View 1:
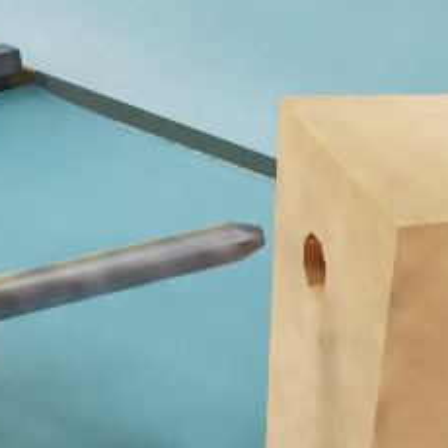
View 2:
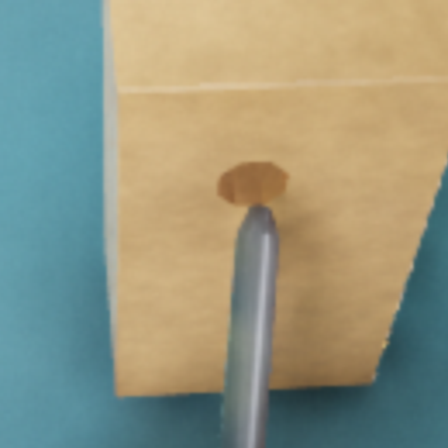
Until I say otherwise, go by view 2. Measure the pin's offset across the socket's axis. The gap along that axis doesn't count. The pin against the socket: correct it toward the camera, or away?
away
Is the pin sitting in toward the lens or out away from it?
in
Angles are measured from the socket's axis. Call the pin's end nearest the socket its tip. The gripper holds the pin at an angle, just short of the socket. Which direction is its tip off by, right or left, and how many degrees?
Right, 11.2 degrees
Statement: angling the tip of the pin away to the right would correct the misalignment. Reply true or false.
false
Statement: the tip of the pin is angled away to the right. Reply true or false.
true
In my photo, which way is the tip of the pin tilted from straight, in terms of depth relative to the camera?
Toward the camera
